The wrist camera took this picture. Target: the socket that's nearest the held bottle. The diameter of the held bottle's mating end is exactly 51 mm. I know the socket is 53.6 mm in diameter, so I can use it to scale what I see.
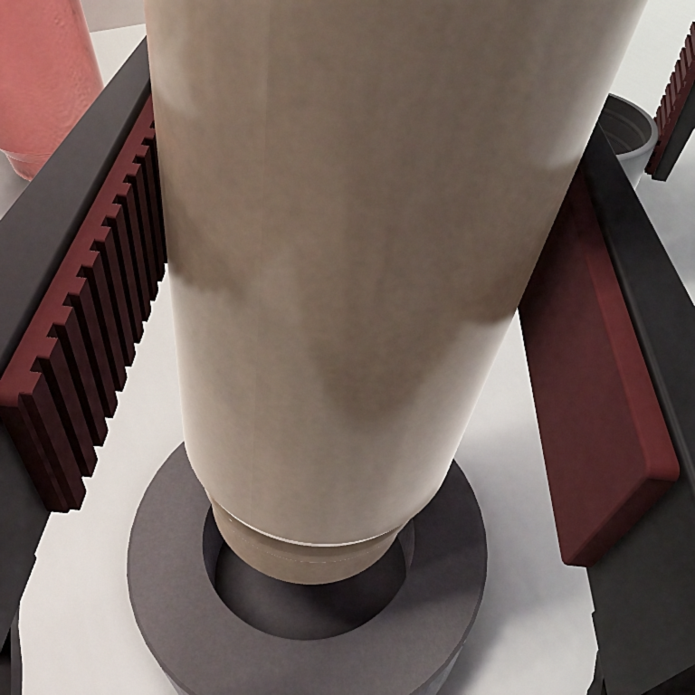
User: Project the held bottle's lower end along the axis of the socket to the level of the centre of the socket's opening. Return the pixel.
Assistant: (310, 515)

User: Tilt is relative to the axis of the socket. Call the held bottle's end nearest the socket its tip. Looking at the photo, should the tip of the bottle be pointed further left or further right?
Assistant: It should be pointed further right.

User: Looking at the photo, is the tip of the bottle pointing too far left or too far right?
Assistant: It's pointing too far left.

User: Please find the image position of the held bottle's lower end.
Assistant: (309, 492)

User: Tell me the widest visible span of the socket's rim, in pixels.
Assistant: 213 px

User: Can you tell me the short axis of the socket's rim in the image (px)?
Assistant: 197 px

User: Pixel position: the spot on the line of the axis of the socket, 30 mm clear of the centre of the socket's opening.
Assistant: (306, 467)

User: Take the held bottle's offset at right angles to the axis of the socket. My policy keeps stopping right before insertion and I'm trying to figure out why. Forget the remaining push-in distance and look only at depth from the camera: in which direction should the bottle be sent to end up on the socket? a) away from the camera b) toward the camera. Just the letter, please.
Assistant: b

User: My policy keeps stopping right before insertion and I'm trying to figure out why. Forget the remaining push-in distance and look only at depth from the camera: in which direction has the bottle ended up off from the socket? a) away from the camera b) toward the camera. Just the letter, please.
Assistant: a

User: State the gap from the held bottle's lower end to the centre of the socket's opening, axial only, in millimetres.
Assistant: 11.9 mm

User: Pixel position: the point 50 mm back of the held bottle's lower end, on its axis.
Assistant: (331, 351)

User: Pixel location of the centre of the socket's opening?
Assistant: (309, 530)

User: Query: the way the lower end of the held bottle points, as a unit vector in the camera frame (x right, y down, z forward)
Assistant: [-0.13, 0.69, 0.71]

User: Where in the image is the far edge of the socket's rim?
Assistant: (305, 441)

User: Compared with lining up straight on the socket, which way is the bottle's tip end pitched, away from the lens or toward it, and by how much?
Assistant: Toward the lens, 2°

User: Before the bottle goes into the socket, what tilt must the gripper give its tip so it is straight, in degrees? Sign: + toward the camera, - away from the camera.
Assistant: -2°

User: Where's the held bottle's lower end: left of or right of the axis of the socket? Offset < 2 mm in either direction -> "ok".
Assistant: ok

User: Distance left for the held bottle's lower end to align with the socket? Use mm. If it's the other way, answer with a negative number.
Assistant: +0.5
